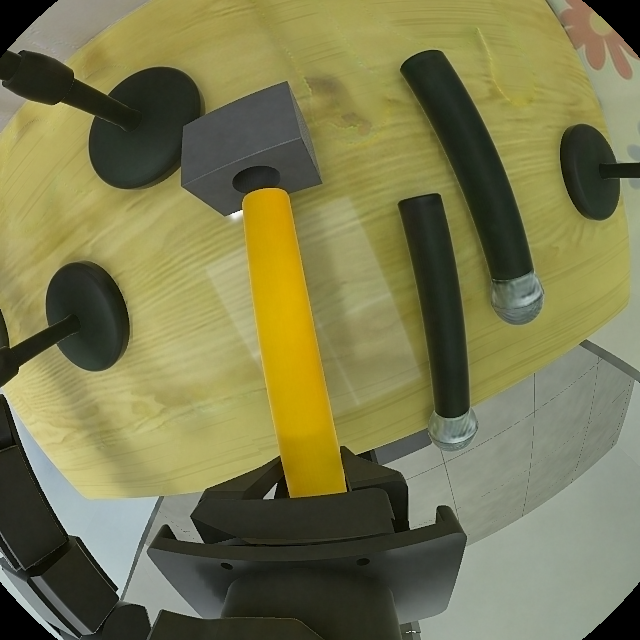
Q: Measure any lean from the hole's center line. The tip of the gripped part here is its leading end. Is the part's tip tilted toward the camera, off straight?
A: Yes.
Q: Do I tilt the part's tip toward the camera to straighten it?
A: No.
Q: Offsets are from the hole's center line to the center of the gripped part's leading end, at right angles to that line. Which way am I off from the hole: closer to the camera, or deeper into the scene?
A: Closer to the camera.
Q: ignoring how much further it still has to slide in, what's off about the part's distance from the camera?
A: it's too close
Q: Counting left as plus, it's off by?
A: -3.2 mm
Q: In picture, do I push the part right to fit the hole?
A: No
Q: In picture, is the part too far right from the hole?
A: Yes
